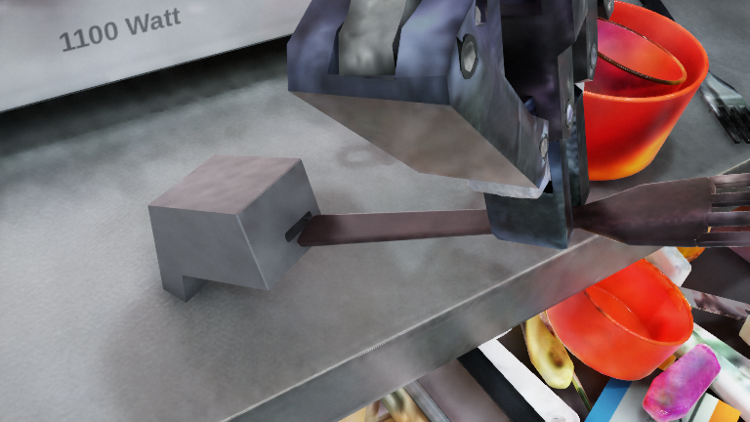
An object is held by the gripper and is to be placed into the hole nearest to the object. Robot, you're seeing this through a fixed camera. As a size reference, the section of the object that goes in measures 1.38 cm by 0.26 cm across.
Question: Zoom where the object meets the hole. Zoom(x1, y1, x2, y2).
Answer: zoom(240, 140, 460, 360)
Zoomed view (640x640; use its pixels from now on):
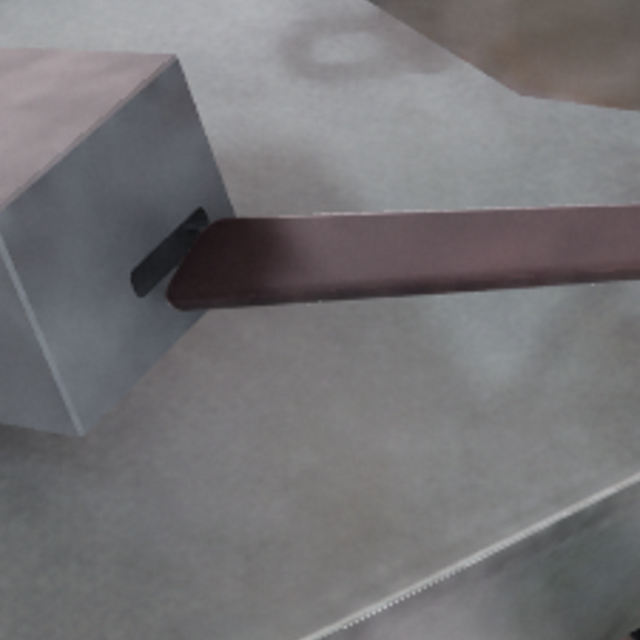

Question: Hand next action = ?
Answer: Swing the object's back end 7 degrees toward the bottom of the picture and 3 degrees away from the viewer, pivoting on its leading end. Roll it 12 degrees clockwise, as seen from its back end. Move the object 1.3 mm toward the top of the picture and 1.4 mm away from the viewer. Then push it straight in.

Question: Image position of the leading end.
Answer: [186, 265]

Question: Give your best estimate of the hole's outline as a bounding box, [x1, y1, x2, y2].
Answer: [127, 203, 212, 302]

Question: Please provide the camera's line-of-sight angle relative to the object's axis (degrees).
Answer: 48 degrees

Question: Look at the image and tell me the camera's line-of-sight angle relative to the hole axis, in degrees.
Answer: 49 degrees

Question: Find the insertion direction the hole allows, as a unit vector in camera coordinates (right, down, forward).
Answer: [-0.81, -0.07, 0.58]

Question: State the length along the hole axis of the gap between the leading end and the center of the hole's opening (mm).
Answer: 3.7 mm

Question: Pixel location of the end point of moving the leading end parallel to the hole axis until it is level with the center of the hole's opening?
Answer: [162, 262]

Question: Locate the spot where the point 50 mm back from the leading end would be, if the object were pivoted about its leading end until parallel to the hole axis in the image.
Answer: [554, 306]
